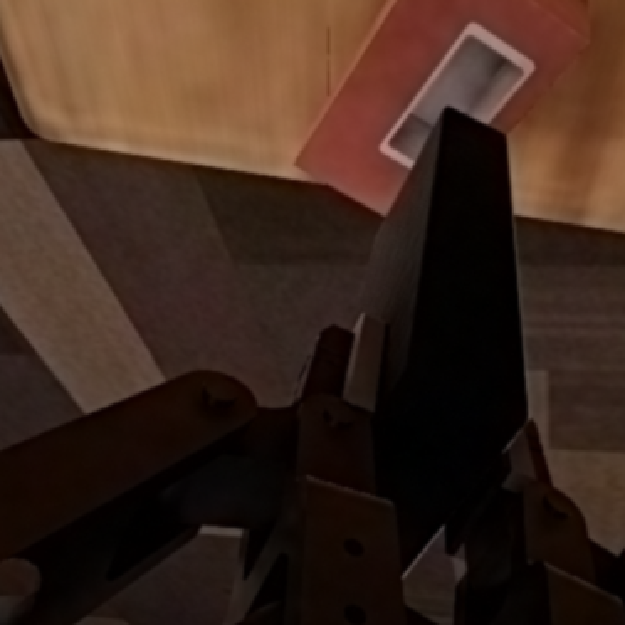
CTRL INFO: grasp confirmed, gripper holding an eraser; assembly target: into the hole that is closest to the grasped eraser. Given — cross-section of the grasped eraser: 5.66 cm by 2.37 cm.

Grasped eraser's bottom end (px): (439, 187)
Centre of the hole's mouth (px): (452, 110)
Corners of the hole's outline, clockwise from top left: (468, 32), (526, 71), (438, 175), (386, 144)
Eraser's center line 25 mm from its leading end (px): (434, 221)
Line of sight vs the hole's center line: 32 degrees
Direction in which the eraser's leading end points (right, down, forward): [0.07, -0.52, 0.85]
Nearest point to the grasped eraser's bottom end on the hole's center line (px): (440, 166)
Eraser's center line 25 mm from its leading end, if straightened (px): (429, 235)
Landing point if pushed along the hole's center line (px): (450, 131)
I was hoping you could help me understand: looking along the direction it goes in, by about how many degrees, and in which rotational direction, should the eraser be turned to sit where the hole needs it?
7° clockwise
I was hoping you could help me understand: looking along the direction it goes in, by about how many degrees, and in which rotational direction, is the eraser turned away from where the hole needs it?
7° counterclockwise
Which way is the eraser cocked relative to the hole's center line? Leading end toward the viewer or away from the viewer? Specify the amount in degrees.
13 degrees away
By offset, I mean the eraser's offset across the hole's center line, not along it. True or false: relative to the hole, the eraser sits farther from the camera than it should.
True
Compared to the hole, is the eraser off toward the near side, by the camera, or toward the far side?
Toward the far side, 9.2 mm.
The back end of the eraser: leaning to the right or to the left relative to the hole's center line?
Right
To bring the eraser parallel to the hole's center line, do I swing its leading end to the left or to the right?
Right
